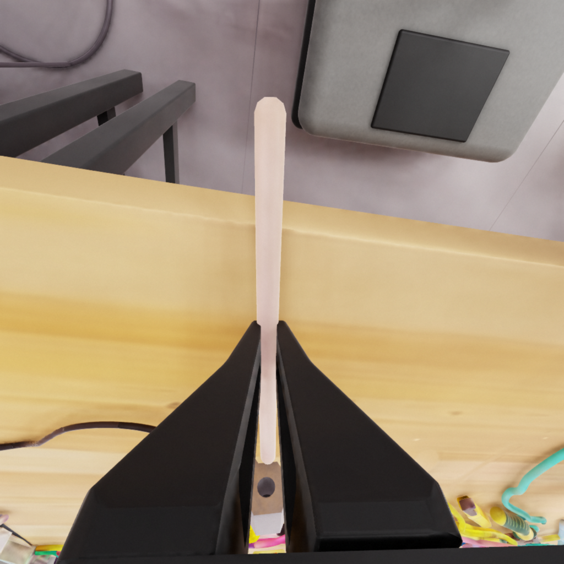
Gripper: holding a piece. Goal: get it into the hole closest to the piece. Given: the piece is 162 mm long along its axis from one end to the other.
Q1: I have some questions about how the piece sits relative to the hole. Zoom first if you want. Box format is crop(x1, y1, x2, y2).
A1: crop(210, 420, 310, 520)
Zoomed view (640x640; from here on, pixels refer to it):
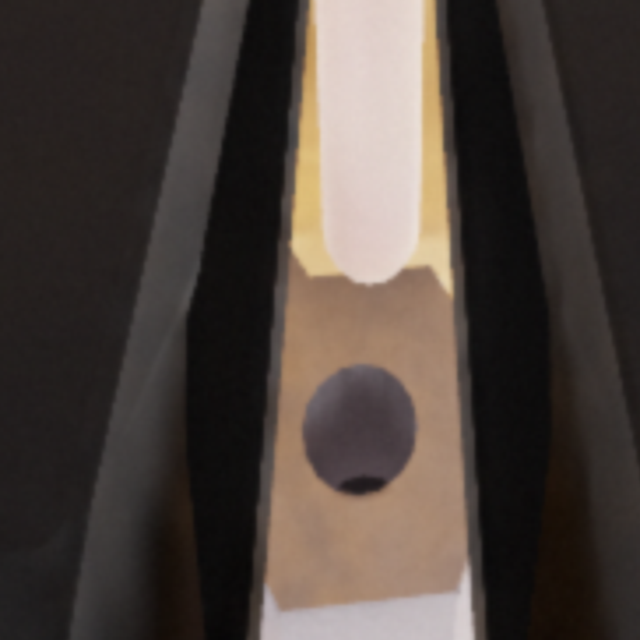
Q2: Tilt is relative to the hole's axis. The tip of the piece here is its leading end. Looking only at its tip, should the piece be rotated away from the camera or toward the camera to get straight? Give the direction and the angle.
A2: Away from the camera, 7°
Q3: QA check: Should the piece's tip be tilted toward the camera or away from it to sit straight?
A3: The tip should be tilted 7° away from the camera.
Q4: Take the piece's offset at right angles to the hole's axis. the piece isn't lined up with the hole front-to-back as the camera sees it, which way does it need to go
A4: forward, toward the camera
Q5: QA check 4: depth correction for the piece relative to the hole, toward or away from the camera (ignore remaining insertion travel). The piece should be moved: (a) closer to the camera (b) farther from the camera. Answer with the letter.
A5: a
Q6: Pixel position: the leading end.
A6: (371, 251)
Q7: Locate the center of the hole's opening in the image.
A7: (359, 428)
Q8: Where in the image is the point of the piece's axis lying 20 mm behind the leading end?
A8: (372, 113)
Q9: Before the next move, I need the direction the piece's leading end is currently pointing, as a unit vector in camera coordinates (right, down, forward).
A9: [-0.03, 0.84, 0.54]
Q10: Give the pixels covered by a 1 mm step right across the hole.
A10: 12.1
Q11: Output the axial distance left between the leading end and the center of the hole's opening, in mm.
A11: 13.5 mm
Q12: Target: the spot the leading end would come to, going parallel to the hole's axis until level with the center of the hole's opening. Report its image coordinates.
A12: (372, 315)
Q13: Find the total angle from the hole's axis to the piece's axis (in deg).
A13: 7 degrees
